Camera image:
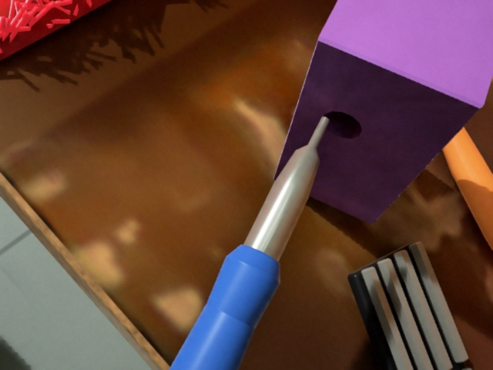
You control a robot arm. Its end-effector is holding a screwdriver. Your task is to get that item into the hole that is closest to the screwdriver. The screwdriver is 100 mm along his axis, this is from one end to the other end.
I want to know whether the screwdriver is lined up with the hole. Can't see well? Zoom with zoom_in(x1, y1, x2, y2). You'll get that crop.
zoom_in(240, 30, 480, 270)
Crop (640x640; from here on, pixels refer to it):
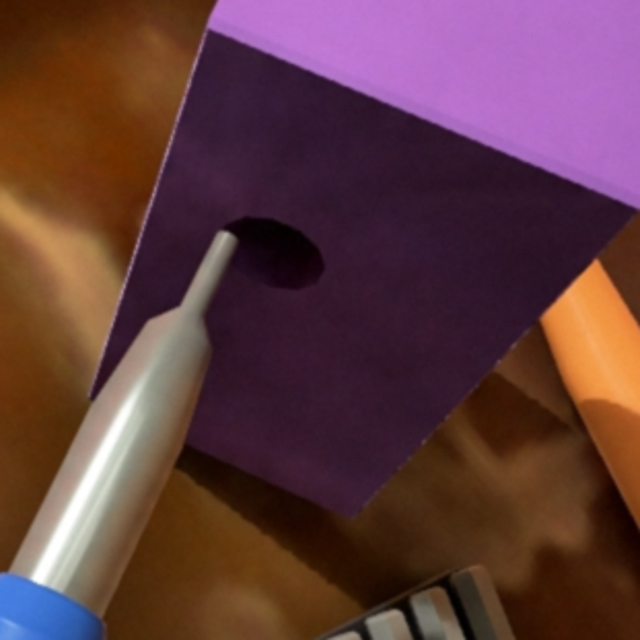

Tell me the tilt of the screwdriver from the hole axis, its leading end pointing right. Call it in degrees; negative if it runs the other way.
1

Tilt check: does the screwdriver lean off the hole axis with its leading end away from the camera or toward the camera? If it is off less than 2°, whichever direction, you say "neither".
toward

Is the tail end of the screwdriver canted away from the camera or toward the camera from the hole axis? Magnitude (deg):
away, 10°

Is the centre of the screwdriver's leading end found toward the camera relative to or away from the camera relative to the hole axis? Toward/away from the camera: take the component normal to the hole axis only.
toward

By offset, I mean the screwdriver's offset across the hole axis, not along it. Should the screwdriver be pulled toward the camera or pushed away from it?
pushed

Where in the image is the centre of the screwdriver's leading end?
(227, 237)

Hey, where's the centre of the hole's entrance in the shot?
(271, 254)

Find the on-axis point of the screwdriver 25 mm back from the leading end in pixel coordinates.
(68, 570)

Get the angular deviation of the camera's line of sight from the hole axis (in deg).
55°

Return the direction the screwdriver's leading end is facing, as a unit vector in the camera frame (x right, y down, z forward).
[0.44, -0.86, 0.25]

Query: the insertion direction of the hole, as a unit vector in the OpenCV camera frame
[0.42, -0.81, 0.41]

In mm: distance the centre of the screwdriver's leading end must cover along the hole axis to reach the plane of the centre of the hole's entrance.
2.3 mm

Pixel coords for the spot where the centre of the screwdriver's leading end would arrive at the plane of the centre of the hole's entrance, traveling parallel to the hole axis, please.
(239, 213)
